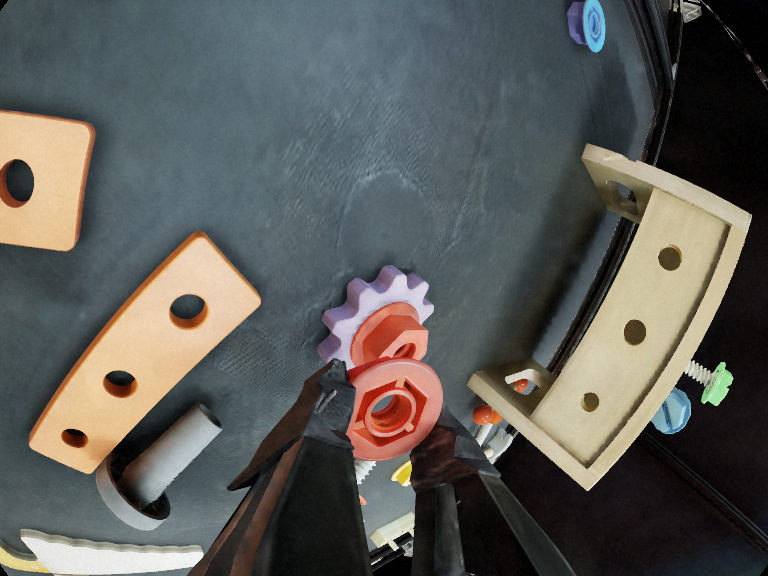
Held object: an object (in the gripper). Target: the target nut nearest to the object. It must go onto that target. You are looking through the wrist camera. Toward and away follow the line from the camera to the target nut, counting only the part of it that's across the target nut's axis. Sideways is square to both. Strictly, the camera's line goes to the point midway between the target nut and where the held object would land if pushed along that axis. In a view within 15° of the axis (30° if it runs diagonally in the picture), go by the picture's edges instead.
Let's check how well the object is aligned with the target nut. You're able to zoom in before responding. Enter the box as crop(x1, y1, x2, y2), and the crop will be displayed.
crop(160, 256, 480, 576)
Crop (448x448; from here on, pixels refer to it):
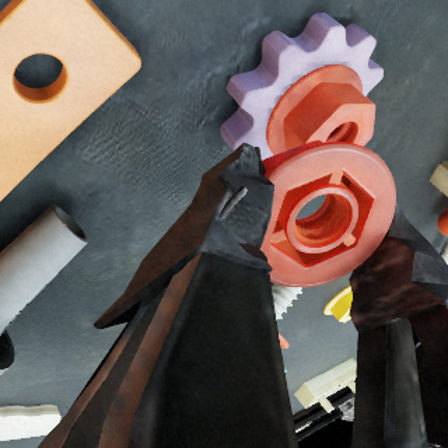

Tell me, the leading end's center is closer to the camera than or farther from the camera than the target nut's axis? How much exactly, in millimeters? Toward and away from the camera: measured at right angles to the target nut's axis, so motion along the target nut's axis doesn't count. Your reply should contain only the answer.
closer, 19.8 mm

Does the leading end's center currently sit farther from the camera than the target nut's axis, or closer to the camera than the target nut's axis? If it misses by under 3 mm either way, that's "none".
closer

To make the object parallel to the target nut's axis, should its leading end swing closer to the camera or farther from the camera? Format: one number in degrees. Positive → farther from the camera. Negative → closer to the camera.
-23.9

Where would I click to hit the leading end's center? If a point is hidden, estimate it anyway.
(301, 194)

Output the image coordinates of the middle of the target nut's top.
(341, 140)

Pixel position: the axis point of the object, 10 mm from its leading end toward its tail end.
(319, 216)

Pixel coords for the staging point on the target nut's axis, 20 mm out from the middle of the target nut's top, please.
(388, 185)

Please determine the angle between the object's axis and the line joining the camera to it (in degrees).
36.7°

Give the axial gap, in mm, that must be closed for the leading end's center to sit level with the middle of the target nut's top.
15.4 mm

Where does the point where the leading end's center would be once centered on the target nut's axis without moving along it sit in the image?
(376, 174)

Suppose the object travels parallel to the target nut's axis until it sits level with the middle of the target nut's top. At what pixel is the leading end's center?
(265, 152)
